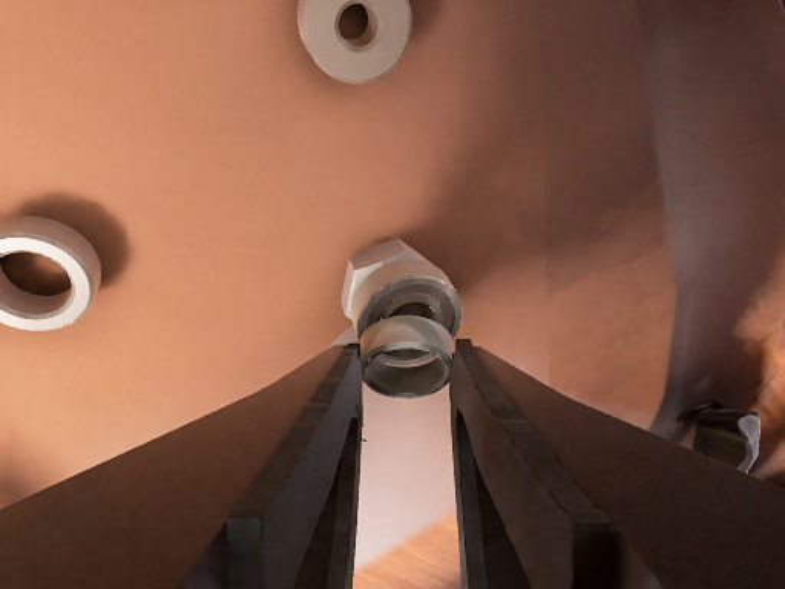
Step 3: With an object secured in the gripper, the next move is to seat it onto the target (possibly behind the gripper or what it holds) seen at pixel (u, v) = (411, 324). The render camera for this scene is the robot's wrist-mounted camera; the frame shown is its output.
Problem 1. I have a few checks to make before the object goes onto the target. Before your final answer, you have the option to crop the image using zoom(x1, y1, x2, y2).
zoom(290, 190, 520, 420)
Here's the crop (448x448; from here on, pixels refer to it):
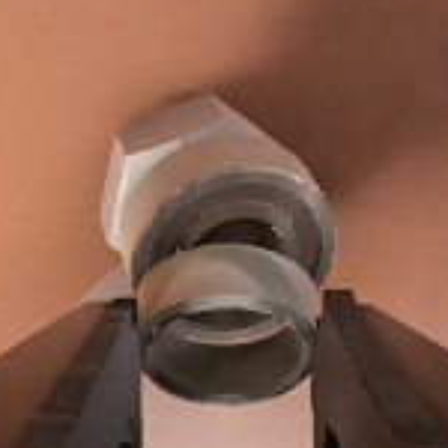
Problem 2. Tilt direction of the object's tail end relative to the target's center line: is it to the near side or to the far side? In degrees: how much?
far side, 10°
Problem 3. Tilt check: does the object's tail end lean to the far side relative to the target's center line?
yes
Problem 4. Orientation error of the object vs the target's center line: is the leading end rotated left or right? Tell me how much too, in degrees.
right, 16°
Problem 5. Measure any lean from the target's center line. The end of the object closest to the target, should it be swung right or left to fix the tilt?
It should be swung left.
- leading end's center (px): [226, 298]
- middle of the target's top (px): [236, 261]
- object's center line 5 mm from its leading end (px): [227, 340]
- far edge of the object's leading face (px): [252, 348]
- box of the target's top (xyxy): [132, 169, 339, 345]
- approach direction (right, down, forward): [-0.22, -0.53, 0.82]
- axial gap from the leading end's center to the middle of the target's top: 4.2 mm
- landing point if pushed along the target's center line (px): [216, 273]
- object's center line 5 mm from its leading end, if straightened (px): [239, 330]
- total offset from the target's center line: 2.4 mm
